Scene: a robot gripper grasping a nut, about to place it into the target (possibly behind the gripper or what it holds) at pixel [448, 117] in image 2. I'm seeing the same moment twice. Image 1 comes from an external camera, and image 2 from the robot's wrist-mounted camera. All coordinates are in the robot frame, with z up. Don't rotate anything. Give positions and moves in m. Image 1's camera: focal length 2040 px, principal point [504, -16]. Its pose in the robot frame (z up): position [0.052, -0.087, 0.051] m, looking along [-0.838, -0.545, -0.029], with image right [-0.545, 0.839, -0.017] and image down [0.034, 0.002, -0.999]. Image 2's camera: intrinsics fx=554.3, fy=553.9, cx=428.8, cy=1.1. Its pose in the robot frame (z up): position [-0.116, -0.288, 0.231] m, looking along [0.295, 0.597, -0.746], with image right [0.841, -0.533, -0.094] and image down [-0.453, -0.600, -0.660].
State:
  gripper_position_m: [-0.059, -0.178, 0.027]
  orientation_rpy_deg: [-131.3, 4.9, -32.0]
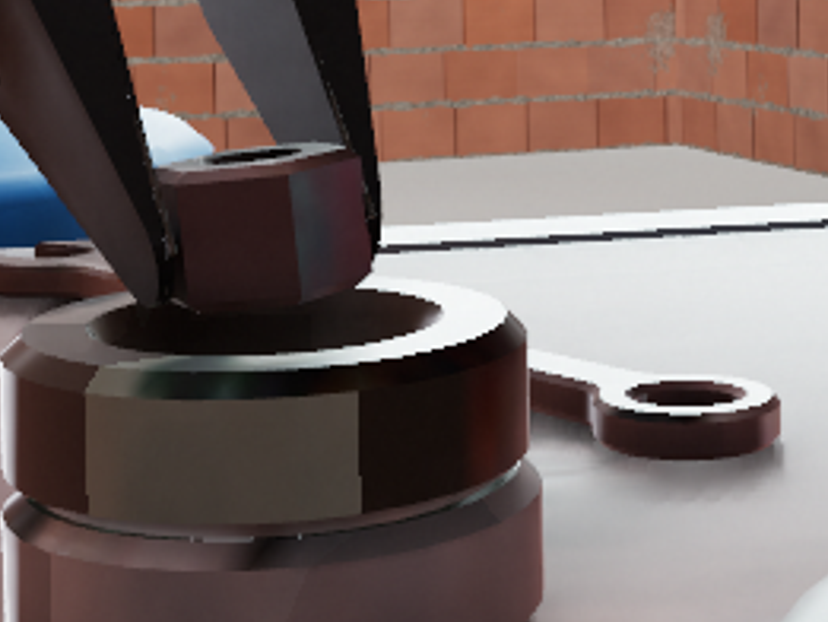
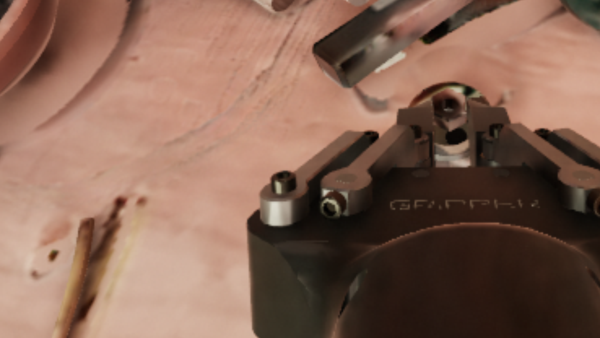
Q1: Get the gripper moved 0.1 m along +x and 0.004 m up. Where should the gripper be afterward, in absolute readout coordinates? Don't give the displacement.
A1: [0.041, -0.178, 0.031]
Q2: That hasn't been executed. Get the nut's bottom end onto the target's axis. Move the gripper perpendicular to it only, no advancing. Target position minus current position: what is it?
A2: [0.000, 0.000, 0.000]
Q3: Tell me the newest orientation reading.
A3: [-131.3, 4.9, -32.0]
